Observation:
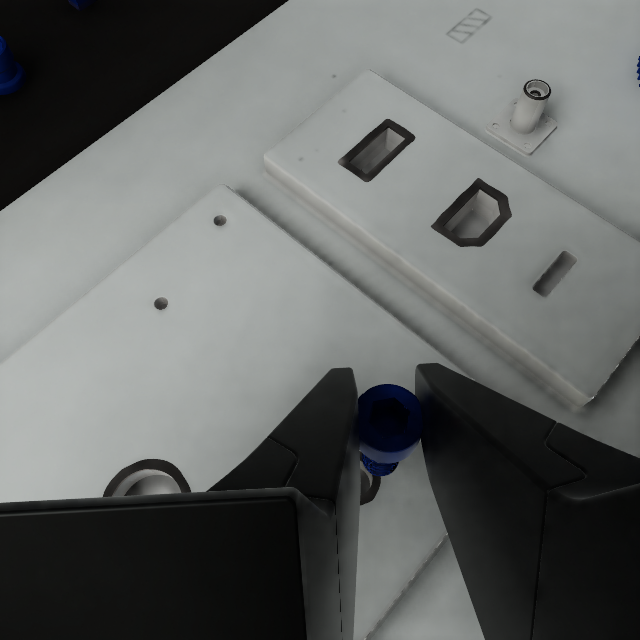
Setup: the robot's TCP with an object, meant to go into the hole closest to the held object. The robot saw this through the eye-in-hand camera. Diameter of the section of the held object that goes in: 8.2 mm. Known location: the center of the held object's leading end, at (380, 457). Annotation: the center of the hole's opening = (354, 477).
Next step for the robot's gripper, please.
Tilt the object's tail end 2° toward the bottom of the picture, pivoting on its lower end. Shift the object 5.1 mm left and 1.9 mm toward the bottom of the picture. Then guide it straight in.
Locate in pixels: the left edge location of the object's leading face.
(361, 457)
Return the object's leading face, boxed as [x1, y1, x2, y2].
[361, 439, 398, 476]
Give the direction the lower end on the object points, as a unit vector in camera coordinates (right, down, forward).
[0.04, 0.46, 0.89]
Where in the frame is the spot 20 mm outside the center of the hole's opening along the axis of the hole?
(358, 459)
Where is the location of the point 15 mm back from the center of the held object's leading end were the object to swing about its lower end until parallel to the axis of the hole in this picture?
(386, 441)
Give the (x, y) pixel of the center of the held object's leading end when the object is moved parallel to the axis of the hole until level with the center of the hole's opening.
(375, 469)
